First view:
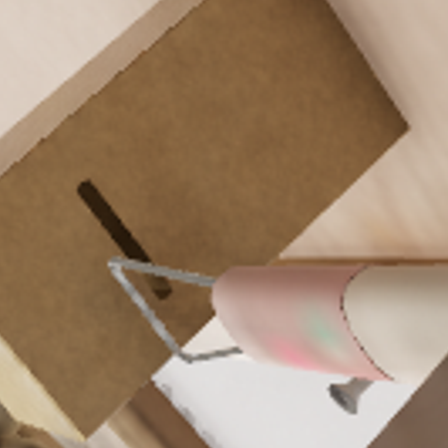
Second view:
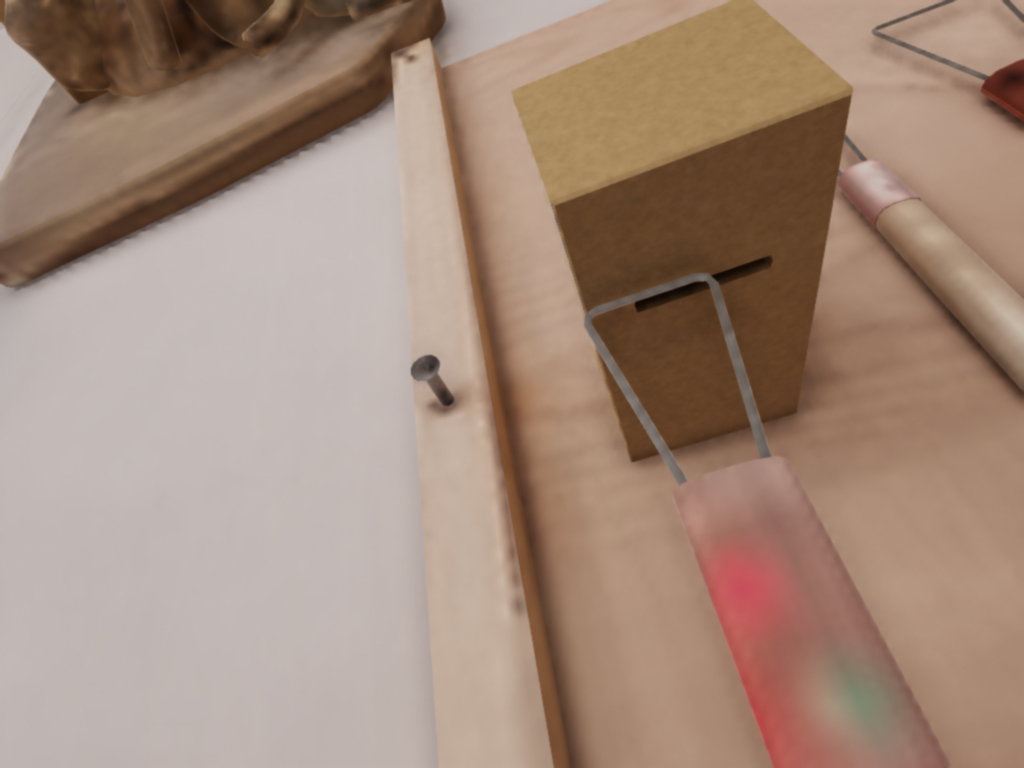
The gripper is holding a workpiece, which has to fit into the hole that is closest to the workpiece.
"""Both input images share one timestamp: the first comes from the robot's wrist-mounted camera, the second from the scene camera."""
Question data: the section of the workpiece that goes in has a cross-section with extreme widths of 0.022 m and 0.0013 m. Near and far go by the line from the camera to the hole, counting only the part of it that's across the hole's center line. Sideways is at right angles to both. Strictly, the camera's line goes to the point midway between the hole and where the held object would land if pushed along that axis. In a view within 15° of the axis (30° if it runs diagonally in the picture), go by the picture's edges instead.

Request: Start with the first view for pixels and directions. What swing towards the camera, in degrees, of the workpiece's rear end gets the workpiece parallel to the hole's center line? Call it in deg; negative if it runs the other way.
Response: 0.5
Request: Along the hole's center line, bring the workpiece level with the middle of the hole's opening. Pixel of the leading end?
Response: (139, 310)
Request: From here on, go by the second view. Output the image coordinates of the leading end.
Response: (643, 291)
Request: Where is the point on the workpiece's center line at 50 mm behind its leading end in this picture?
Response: (781, 600)
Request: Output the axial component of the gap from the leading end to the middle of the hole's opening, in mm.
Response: 2 mm
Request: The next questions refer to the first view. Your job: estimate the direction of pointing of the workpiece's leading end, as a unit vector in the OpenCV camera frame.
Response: [-0.41, -0.07, 0.91]
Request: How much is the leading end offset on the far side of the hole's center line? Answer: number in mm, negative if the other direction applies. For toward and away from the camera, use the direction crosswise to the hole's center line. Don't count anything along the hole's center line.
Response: 3
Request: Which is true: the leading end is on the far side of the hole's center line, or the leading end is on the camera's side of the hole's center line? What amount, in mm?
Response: Far side, 3 mm
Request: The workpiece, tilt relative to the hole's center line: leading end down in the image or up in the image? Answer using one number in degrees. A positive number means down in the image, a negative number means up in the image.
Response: 0.5
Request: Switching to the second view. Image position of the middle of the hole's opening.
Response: (702, 284)
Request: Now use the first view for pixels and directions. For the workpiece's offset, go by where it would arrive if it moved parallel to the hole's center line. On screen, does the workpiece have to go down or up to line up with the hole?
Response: Up
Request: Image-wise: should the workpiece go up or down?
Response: Up
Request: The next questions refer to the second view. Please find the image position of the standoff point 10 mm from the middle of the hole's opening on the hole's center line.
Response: (725, 326)
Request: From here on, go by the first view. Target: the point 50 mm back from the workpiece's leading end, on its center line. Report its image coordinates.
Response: (310, 320)
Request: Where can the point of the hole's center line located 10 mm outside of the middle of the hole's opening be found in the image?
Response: (151, 240)
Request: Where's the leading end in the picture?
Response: (144, 310)
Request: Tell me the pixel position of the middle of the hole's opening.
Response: (125, 241)
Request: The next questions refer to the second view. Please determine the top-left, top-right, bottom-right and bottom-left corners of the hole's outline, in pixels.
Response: (633, 302), (773, 254), (772, 267), (635, 313)
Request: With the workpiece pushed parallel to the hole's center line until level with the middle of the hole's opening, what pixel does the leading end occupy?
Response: (640, 283)
